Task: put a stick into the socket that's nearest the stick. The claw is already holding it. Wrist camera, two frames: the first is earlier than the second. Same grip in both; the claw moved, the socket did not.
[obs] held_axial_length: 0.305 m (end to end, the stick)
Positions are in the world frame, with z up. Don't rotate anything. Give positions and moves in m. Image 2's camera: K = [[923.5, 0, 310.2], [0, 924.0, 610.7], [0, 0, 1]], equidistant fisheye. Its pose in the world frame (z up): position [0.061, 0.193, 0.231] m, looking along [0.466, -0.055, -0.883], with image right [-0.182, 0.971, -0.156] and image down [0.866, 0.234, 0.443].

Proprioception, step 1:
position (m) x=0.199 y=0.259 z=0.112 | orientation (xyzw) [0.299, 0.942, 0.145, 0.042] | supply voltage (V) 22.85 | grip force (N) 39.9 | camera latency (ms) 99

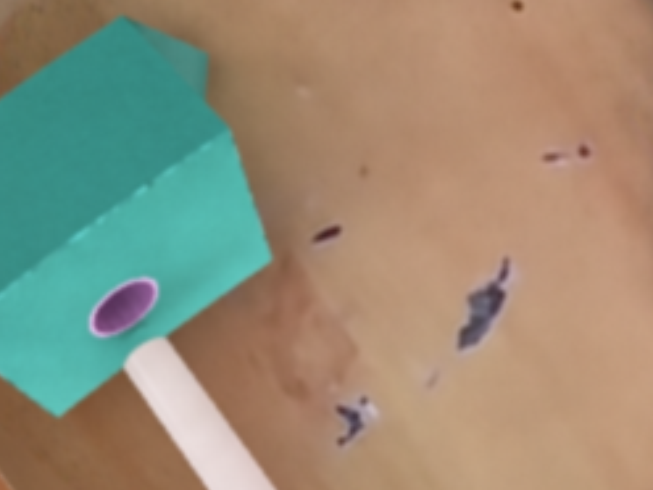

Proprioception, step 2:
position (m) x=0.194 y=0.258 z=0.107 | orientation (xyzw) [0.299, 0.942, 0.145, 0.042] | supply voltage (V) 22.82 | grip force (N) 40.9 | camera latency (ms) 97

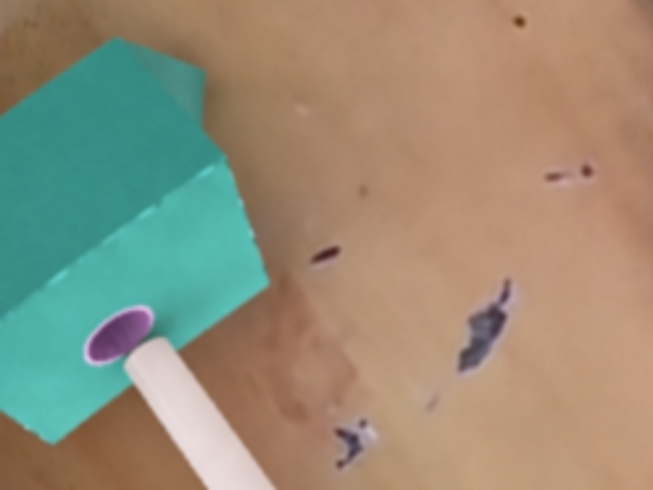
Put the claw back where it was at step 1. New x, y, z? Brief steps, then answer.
Now at x=0.194 y=0.258 z=0.107
Move by x=0.005 y=0.001 z=0.005
x: 0.194 + 0.005 = 0.199
y: 0.258 + 0.001 = 0.259
z: 0.107 + 0.005 = 0.112
So: x=0.199 y=0.259 z=0.112
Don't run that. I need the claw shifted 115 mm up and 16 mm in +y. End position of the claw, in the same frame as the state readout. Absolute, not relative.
x=0.194 y=0.274 z=0.222
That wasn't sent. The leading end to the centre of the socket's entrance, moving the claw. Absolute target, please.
x=0.189 y=0.254 z=0.114
